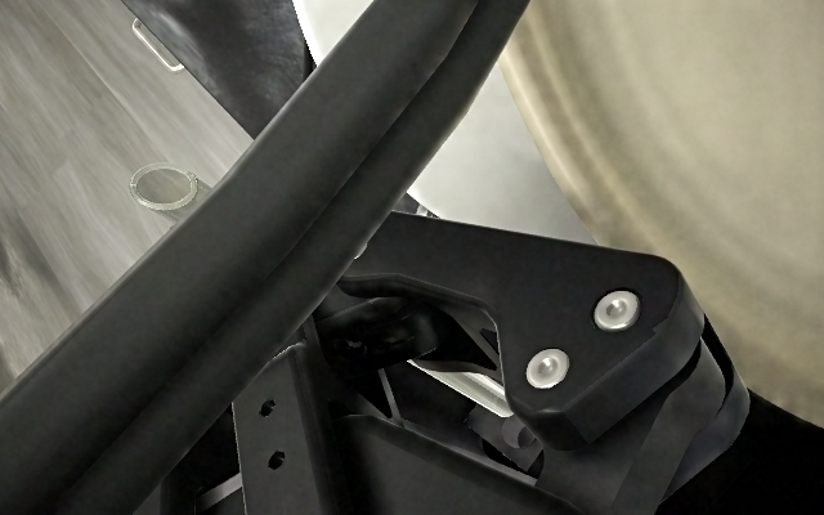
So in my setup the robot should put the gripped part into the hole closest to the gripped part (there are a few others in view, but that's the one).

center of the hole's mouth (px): (519, 430)
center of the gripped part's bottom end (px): (505, 404)
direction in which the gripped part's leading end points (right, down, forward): [0.41, 0.35, 0.84]
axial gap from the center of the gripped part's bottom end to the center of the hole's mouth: 7.6 mm
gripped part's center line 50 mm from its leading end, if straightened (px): (458, 372)
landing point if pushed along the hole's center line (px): (512, 408)
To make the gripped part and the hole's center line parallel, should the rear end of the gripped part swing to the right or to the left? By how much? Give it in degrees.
0°
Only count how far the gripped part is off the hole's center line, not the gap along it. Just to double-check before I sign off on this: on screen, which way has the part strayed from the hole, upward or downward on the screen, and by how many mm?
Upward, 8.7 mm
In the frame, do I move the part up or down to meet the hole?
down
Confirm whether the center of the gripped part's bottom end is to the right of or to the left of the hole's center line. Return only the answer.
left
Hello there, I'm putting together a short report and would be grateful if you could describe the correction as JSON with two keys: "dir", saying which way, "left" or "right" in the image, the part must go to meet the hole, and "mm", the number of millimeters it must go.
{"dir": "right", "mm": 2.5}
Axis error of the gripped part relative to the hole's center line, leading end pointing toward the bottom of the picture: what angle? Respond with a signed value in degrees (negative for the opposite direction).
-1
